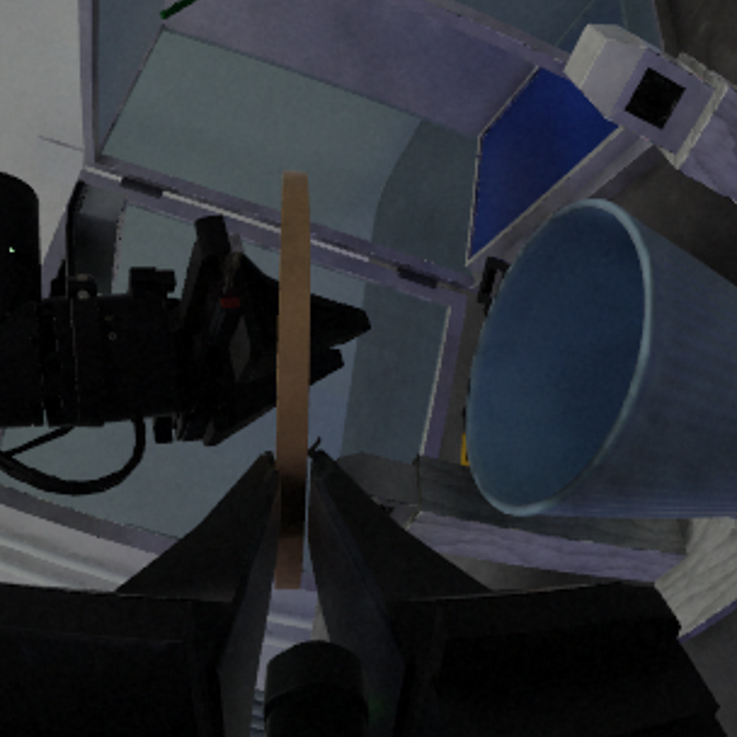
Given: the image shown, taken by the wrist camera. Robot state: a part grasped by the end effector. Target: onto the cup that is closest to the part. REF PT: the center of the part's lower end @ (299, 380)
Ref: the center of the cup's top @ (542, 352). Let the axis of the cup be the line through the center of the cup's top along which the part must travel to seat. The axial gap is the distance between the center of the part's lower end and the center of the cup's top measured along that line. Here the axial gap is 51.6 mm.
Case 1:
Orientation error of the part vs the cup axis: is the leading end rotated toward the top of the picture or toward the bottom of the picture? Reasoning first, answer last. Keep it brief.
Leading end at (299, 380)
10 mm back along its center line: (262, 379)
If it were straight, that would be at (264, 369)
The difference has a component of 10.0 px toward the bottom of the picture
At about 3.68 px/mm, that's 10.0 / 3.68 = 2.7 mm
Its rear end leans asin(2.7 / 10) = 16° that way, so its leading end points toward the top of the picture
So: Up

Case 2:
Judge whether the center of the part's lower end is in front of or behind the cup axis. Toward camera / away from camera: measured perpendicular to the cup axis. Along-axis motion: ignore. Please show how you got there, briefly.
Leading end at (299, 380), cup at (542, 352)
Gap along the axis ≈ 51.6 mm
Pushed straight on, it lands at (467, 426)
Its miss has a component of 50.4 px away from the viewer
Scale that way ≈ 1.68 px/mm
Offset = 50.4 / 1.68 = 30.0 mm
So: Behind

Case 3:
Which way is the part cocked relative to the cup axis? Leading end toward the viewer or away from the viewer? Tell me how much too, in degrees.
Toward, 7°

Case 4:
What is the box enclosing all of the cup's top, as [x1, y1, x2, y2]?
[463, 197, 651, 515]

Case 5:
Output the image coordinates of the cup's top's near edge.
(643, 365)

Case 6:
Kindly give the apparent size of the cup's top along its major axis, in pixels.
331 px

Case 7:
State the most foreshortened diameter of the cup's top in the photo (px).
166 px

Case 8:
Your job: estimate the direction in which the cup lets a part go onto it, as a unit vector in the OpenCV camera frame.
[0.94, 0.30, 0.16]

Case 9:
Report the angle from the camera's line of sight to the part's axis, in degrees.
88°

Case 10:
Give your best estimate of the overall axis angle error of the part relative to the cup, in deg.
17°
